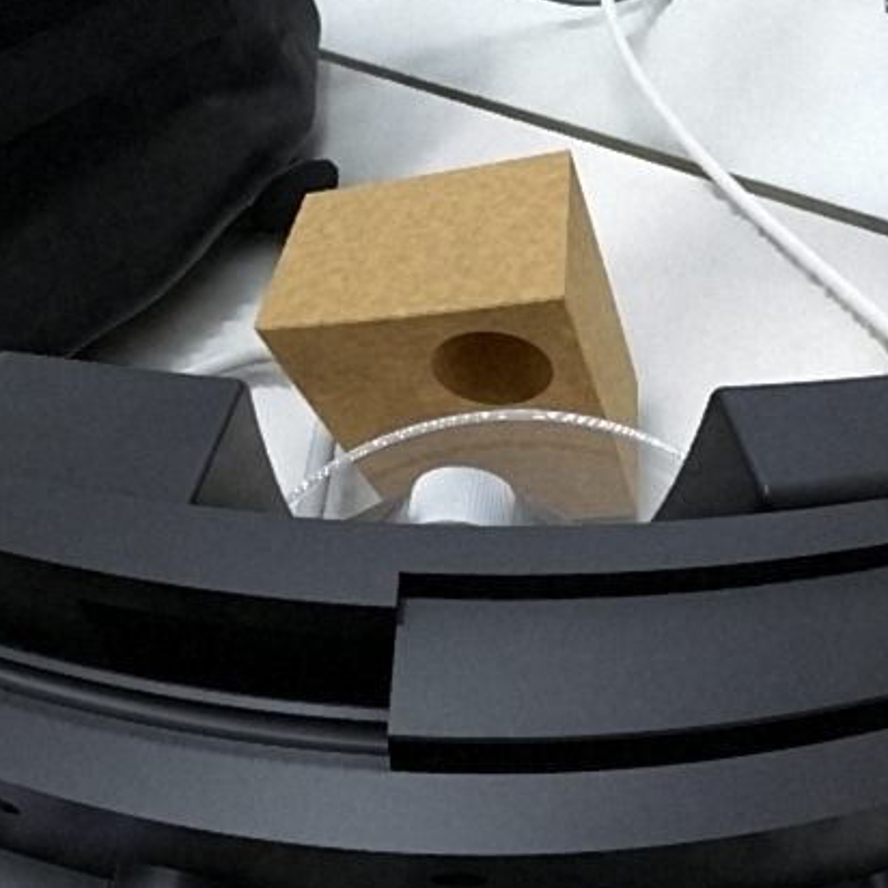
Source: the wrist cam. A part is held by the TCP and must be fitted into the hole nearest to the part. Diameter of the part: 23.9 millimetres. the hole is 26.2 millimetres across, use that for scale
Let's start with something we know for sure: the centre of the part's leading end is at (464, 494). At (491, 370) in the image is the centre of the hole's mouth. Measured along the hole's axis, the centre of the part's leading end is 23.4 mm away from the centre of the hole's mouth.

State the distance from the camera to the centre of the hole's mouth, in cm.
17.7 cm
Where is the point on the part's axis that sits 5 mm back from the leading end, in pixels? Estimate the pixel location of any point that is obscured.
(461, 513)
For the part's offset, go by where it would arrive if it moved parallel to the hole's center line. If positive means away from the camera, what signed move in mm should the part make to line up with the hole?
-13.4 mm
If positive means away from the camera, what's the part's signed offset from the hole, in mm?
+13.4 mm
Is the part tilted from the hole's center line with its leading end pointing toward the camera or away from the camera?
away
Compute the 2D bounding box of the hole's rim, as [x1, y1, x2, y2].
[430, 331, 553, 404]
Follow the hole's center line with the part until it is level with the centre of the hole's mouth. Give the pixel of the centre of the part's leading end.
(477, 403)
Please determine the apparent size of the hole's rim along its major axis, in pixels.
124
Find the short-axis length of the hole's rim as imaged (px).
73
